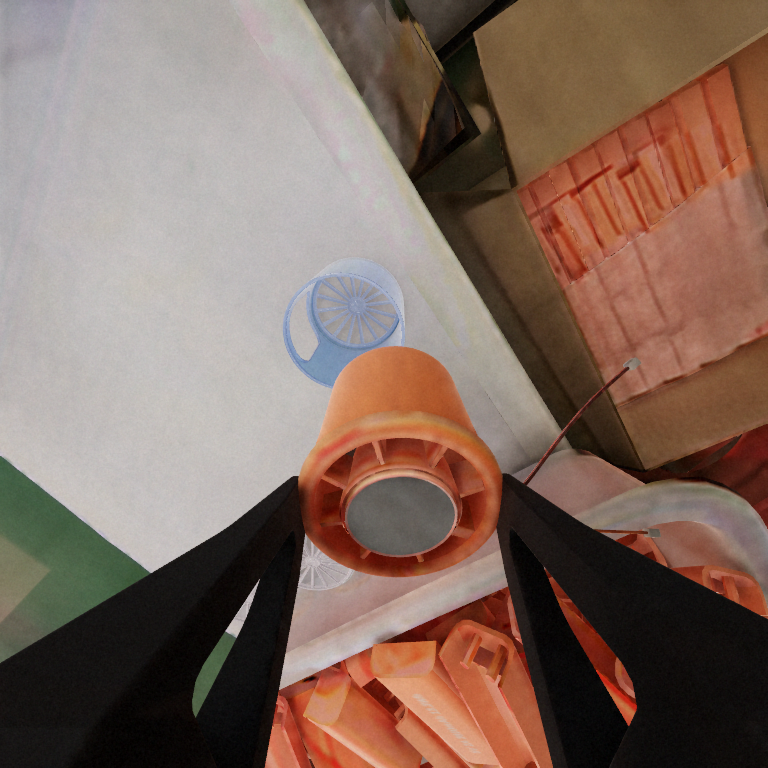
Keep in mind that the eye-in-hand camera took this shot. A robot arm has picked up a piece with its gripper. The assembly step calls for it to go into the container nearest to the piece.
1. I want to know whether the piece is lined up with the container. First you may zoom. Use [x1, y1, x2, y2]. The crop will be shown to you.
[200, 230, 560, 590]
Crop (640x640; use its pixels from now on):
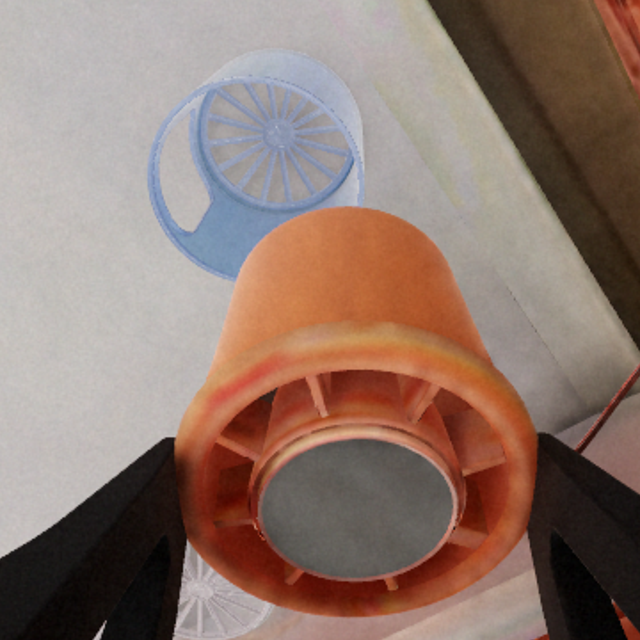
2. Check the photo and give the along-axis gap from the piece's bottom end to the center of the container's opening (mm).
34 mm
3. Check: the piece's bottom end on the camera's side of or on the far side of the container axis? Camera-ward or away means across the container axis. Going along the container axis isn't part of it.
far side
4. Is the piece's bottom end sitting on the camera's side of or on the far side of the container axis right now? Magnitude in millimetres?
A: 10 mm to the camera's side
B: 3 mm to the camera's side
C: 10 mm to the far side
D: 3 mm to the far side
C
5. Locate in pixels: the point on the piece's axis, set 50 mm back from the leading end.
(354, 470)
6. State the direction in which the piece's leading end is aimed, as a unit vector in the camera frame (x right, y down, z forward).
[-0.01, -0.47, 0.88]
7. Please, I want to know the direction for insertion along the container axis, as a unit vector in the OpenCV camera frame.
[0.05, -0.43, 0.90]
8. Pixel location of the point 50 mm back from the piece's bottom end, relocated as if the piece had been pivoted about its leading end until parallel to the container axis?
(336, 458)
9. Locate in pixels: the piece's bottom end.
(345, 308)
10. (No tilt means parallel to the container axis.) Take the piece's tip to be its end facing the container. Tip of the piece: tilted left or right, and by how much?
Left by 3.9°
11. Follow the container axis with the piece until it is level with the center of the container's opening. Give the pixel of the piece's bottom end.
(348, 247)
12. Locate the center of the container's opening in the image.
(255, 187)
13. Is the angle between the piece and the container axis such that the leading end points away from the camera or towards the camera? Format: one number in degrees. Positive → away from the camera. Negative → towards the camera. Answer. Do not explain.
-2.0
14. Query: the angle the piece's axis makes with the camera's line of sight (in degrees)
31.1 degrees
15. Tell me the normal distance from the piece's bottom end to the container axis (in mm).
29 mm
